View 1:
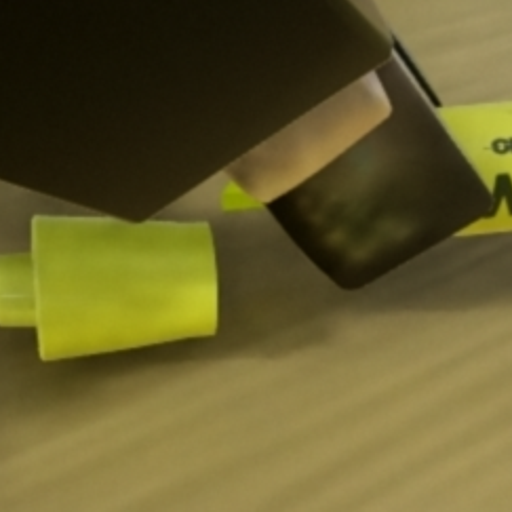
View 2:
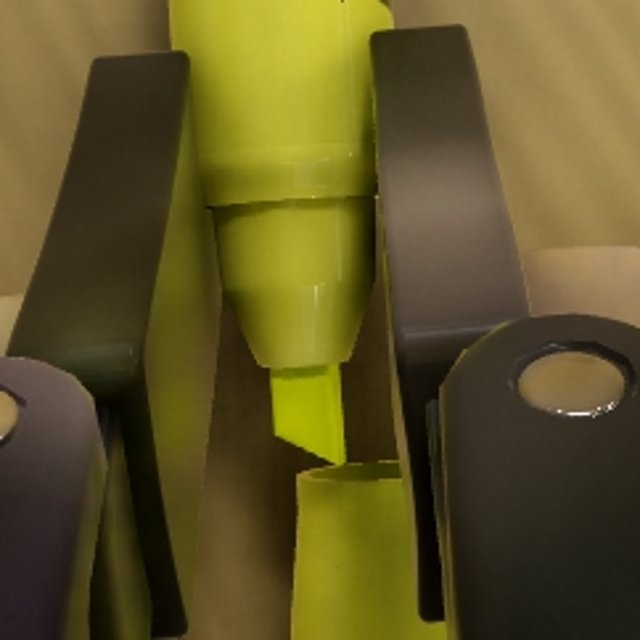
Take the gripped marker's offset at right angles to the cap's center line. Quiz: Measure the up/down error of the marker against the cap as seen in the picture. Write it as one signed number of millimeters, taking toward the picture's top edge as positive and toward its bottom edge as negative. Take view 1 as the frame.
+10 mm

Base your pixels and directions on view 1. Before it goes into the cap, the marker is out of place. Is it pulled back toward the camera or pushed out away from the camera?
Pulled back

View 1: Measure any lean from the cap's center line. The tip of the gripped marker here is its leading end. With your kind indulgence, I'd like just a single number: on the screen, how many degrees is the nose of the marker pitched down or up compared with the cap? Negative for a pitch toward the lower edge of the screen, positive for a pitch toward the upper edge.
-2°

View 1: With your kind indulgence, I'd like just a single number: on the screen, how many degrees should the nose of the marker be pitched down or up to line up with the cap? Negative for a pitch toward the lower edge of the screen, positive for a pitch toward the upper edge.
+2°
